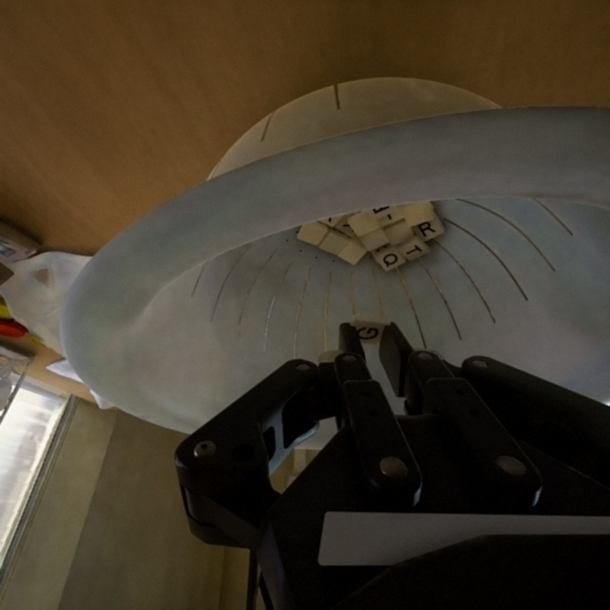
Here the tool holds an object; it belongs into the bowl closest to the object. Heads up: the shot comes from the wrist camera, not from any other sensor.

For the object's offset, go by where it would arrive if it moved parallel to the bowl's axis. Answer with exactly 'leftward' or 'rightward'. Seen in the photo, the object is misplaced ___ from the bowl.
leftward
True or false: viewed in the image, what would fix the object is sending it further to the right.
True
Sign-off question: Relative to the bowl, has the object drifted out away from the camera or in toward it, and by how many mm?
In toward the camera, 11.6 mm
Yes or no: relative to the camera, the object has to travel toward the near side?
No
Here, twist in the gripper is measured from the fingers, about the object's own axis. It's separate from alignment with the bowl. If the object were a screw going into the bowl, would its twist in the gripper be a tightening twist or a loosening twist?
It would be a tightening twist of 12 degrees.
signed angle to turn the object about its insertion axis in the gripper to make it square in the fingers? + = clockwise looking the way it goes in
-12°
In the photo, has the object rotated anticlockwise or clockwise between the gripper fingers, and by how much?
It has rotated 12° clockwise between the fingers.
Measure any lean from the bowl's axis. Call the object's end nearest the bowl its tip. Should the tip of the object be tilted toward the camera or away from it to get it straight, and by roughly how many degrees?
Toward the camera, 6°
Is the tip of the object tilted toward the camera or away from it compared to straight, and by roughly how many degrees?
Away from the camera, 6°
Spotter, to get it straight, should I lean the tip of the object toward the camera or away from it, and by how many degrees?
Toward the camera, 6°
